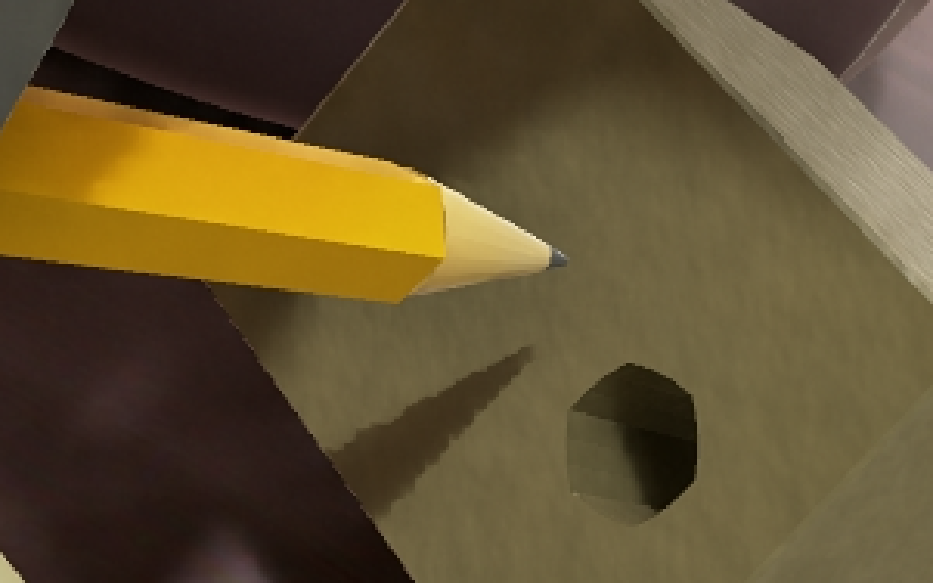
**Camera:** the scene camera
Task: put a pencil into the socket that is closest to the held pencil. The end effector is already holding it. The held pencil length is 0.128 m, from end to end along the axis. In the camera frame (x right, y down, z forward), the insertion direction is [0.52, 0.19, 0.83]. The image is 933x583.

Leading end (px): (564, 261)
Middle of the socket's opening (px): (630, 444)
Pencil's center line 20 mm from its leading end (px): (359, 226)
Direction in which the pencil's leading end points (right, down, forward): [0.54, 0.09, 0.84]
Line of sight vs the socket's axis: 32°
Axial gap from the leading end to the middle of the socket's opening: 7.9 mm
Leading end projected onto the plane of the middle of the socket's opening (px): (628, 284)
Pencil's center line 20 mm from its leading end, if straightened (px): (367, 188)
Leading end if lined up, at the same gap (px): (565, 428)
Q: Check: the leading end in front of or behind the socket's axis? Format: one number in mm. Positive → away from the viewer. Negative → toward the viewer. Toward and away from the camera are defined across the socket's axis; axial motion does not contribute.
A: 3.8
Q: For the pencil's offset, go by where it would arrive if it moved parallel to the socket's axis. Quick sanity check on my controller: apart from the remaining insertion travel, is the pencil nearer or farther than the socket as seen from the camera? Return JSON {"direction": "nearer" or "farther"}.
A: {"direction": "farther"}
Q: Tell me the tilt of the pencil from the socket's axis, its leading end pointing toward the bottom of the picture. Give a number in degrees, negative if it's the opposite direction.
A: -6
